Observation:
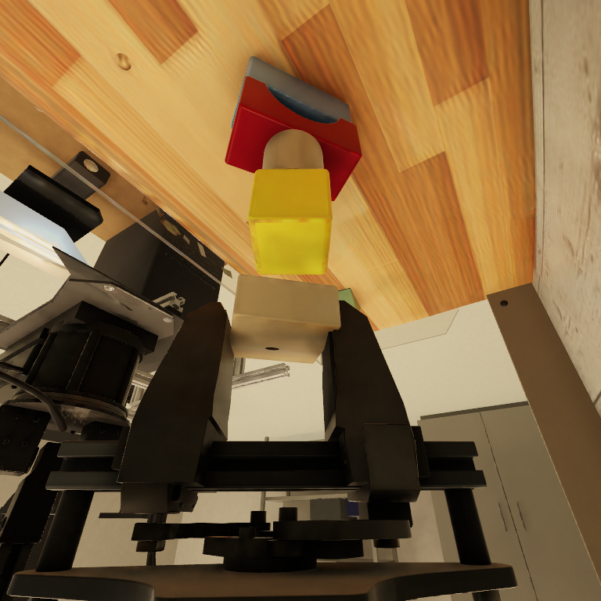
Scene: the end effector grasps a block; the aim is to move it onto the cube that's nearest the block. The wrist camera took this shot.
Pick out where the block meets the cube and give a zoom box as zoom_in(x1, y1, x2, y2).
zoom_in(140, 180, 370, 410)
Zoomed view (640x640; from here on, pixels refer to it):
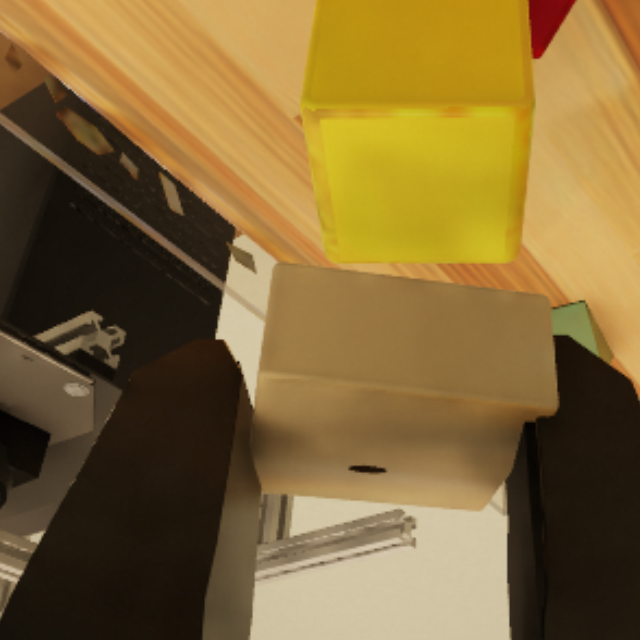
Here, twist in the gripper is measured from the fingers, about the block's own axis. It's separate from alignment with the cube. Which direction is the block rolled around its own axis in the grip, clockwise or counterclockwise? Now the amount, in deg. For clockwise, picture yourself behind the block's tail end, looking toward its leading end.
11 deg clockwise
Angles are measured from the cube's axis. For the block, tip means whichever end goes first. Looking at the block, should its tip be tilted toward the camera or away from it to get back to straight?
away
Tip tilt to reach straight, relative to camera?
4° away from the camera.
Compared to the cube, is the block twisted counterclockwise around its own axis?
no
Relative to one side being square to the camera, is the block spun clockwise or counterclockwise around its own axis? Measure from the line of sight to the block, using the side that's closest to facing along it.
clockwise
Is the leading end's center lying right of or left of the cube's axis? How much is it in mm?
3 mm left
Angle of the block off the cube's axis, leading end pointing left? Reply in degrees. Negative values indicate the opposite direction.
+1
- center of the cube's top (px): (419, 198)
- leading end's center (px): (391, 345)
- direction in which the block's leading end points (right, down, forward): [-0.01, -0.86, 0.52]
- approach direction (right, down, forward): [0.01, -0.82, 0.58]
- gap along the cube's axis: 24 mm
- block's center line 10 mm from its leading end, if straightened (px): (388, 419)
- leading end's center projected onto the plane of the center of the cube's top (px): (399, 196)
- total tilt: 4 deg
